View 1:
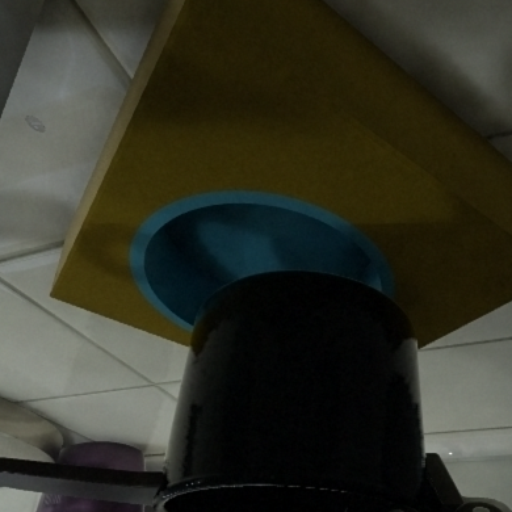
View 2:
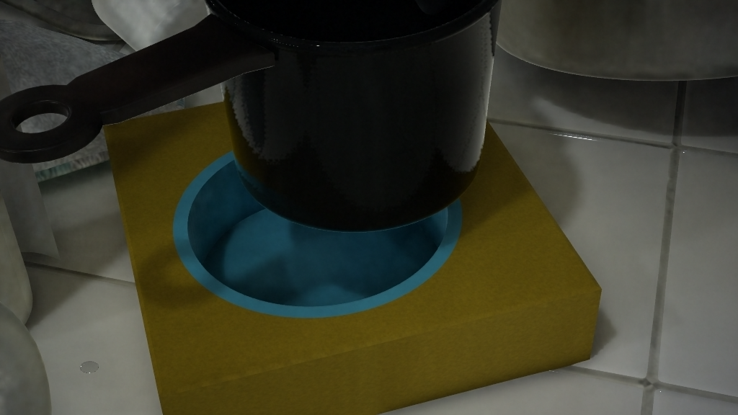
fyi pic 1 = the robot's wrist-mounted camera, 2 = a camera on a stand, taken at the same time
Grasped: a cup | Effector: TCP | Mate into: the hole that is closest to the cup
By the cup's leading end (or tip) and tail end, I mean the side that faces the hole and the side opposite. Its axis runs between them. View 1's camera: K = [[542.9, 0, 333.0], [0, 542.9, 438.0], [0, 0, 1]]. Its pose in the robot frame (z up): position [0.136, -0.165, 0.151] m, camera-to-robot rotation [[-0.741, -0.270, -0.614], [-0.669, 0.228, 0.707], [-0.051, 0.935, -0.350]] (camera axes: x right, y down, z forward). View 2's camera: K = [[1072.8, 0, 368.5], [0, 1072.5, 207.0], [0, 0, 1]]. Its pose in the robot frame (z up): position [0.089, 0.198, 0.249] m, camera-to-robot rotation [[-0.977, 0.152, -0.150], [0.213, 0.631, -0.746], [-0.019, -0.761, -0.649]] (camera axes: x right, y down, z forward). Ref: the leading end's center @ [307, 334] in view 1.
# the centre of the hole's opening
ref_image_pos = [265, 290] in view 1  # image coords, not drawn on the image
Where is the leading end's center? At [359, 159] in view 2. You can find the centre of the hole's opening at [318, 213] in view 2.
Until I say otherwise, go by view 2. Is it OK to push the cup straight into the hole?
Not yet. Shift the cup 12.6 mm to the left and 8.3 mm nearer to the camera. Then guide it straight in.
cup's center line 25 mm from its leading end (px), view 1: [302, 404]
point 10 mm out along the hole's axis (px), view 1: [262, 317]
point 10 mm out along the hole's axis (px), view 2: [316, 187]
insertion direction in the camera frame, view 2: [0.02, 0.76, 0.65]
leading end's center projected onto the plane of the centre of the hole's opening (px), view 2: [360, 193]
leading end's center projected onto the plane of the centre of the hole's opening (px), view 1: [309, 301]
